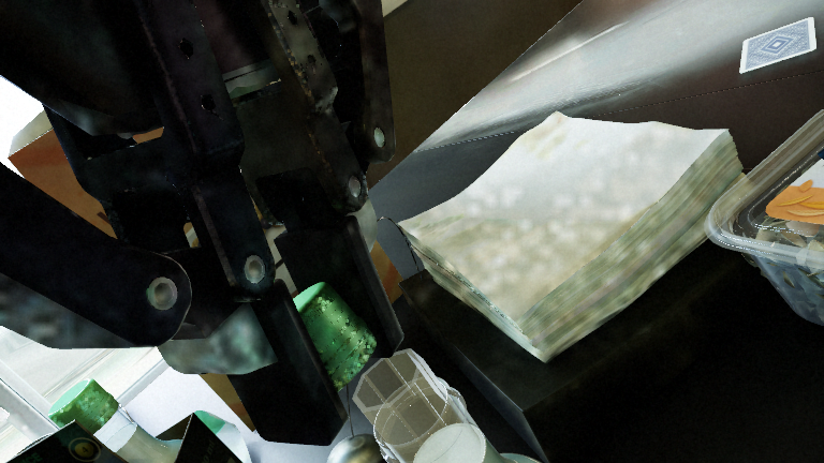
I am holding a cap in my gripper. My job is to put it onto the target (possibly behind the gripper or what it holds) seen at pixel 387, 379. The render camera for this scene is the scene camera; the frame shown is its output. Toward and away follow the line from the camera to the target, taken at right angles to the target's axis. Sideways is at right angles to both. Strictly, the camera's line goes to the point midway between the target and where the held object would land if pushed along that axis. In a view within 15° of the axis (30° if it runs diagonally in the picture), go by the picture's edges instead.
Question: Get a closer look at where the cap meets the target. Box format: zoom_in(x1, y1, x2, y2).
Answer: zoom_in(280, 233, 510, 463)
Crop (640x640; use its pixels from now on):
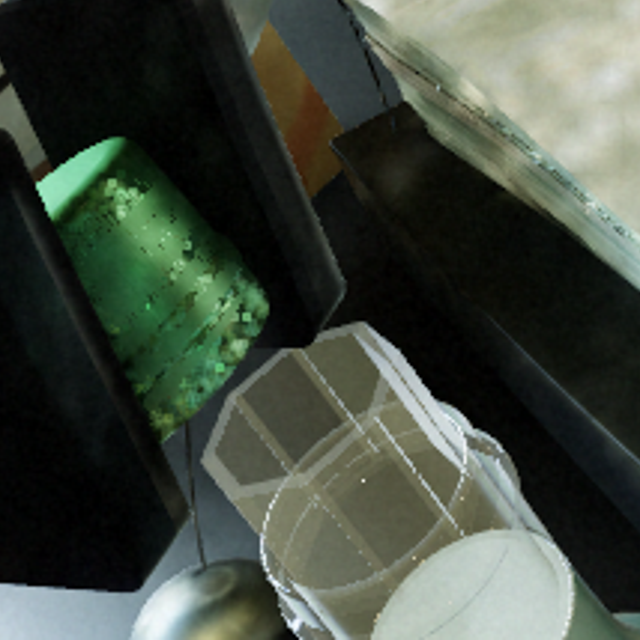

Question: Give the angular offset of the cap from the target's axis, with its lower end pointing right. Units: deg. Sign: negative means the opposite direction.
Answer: 3

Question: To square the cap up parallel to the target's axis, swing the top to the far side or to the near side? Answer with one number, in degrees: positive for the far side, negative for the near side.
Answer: -13

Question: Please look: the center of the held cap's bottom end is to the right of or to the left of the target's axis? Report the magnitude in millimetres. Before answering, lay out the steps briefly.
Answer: Lower end at (160, 390), target at (298, 408)
Gap along the axis ≈ 8.9 mm
Pushed straight on, it lands at (215, 458)
Its miss has a component of 96.2 px left
Scale that way ≈ 11.39 px/mm
Offset = 96.2 / 11.39 = 8.4 mm
=> Left, 8.4 mm
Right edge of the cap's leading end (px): (268, 293)
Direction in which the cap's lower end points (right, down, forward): [0.62, 0.77, 0.17]
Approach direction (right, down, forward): [0.51, 0.78, 0.37]
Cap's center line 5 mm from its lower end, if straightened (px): (128, 350)
